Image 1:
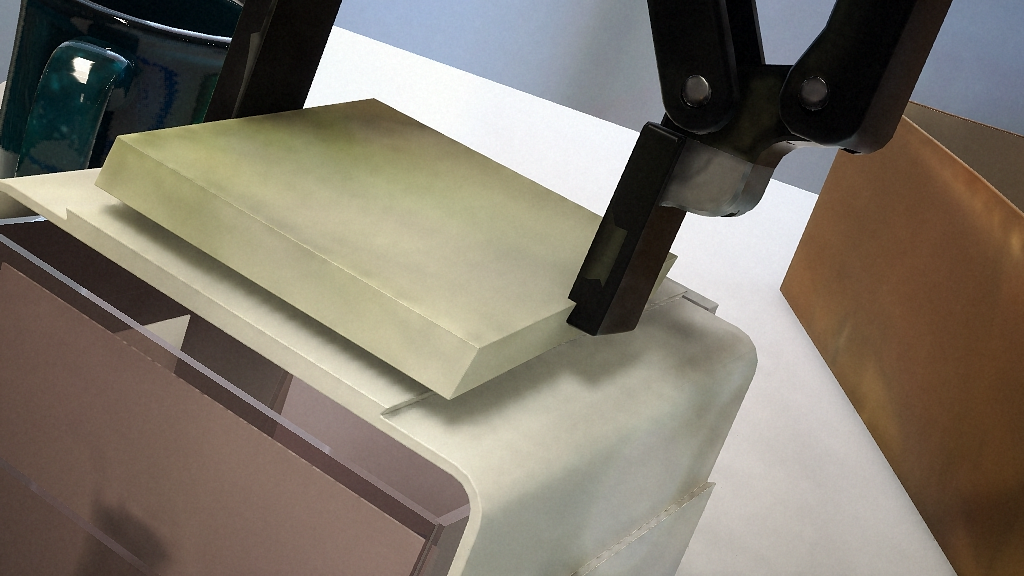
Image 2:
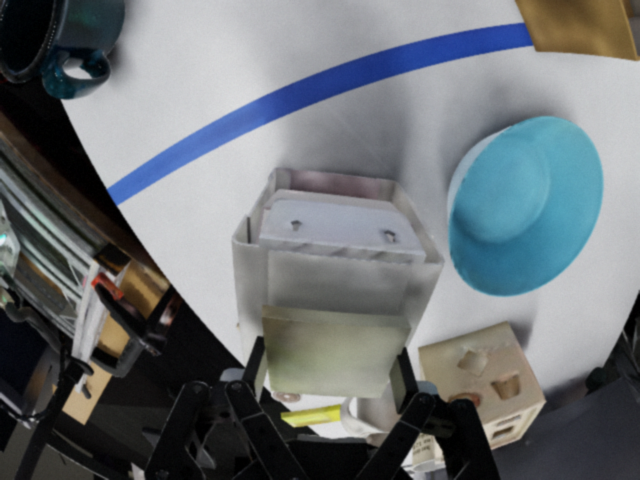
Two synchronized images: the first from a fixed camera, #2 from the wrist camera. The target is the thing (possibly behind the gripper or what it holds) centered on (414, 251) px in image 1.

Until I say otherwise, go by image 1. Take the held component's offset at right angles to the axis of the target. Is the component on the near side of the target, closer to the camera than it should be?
Yes

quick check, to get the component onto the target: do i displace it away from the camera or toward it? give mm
away from the camera, 12 mm

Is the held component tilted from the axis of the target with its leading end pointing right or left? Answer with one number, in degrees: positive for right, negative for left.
0.5

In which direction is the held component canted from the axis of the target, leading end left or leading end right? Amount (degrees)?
right, 0.5°

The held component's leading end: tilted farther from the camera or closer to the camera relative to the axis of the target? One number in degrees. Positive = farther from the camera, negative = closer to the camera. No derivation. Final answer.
0.9

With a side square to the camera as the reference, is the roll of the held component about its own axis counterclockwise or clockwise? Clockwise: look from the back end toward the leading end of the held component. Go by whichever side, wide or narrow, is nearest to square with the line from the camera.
clockwise

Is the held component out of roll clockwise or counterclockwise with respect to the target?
counterclockwise
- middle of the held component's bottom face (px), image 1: [393, 245]
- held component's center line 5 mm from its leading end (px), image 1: [400, 221]
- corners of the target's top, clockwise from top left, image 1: [62, 204], [431, 150], [690, 289], [388, 409]
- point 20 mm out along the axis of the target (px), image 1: [446, 158]
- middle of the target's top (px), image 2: [328, 335]
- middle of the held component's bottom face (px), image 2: [329, 354]
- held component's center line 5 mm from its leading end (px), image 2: [329, 361]
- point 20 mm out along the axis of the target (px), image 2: [327, 362]
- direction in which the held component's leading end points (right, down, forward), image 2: [0.03, -0.54, 0.84]
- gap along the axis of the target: 5 mm
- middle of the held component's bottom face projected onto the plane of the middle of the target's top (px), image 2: [329, 348]
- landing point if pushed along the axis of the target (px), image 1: [386, 267]
